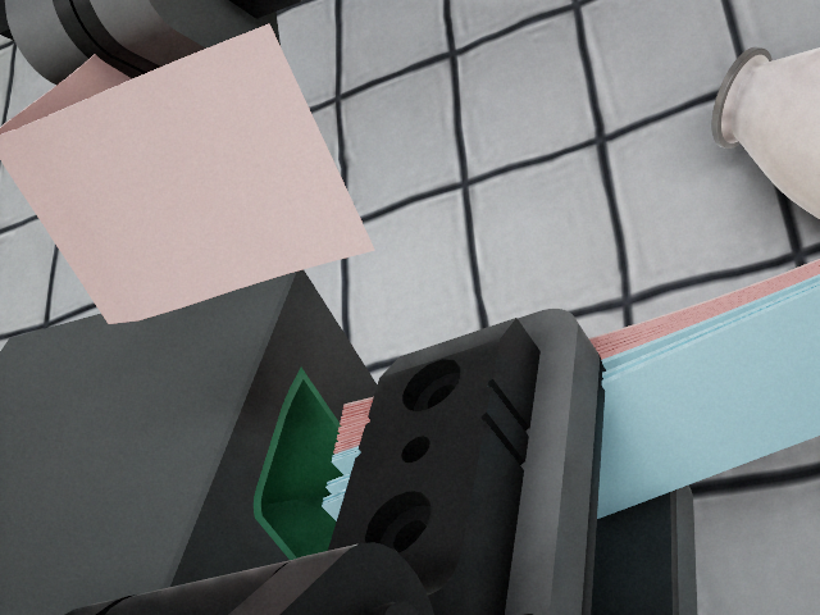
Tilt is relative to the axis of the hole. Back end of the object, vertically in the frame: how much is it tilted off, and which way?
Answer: 8°, up
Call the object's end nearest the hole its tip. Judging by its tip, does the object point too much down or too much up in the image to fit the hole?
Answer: down
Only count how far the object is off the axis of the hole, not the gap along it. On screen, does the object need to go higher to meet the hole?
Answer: Yes
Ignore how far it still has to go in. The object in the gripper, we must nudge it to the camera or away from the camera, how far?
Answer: Away from the camera, 3 mm.
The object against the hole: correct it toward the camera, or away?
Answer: away
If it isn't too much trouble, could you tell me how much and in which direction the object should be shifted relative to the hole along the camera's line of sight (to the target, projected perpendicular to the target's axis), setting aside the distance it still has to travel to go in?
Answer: 3 mm away from the camera
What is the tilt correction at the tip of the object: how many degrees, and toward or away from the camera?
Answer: 3° toward the camera
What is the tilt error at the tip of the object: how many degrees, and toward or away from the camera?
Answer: 3° away from the camera
